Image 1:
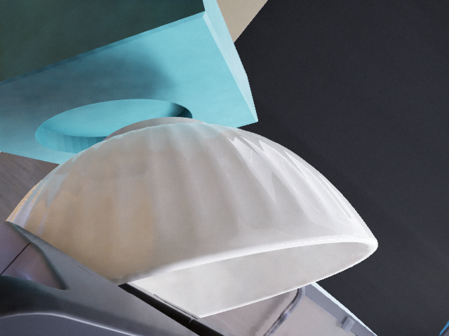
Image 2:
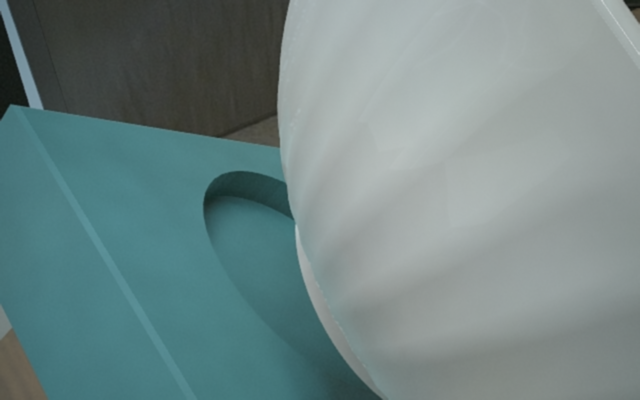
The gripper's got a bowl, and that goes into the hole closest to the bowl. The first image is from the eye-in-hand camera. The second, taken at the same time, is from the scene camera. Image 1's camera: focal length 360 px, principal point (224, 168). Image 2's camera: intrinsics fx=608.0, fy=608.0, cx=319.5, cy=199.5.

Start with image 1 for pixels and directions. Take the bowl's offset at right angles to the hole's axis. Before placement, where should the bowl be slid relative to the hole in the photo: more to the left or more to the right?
It should be slid more to the left.
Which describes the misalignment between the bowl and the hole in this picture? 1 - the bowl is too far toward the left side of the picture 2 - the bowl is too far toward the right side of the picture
2
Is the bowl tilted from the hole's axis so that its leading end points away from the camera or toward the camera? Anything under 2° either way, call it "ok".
Away
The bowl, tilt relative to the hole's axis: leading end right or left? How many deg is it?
Right, 1°
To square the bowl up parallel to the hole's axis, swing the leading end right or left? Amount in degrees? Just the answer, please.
Left, 1°
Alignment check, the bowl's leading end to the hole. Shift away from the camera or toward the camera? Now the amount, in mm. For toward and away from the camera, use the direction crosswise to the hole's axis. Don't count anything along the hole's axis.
Away, 32.0 mm
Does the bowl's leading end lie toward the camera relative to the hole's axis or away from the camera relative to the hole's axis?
Toward
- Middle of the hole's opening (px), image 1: (118, 130)
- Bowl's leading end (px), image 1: (159, 154)
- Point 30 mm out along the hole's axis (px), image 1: (128, 185)
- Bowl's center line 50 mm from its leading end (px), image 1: (181, 265)
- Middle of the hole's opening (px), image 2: (322, 270)
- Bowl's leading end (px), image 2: (391, 286)
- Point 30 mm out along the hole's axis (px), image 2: (394, 197)
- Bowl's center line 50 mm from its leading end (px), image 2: (612, 164)
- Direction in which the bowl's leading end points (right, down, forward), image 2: [-0.70, 0.49, 0.51]
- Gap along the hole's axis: 24.9 mm
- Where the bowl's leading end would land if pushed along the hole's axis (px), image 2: (318, 356)
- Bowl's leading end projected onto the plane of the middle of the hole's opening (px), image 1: (149, 102)
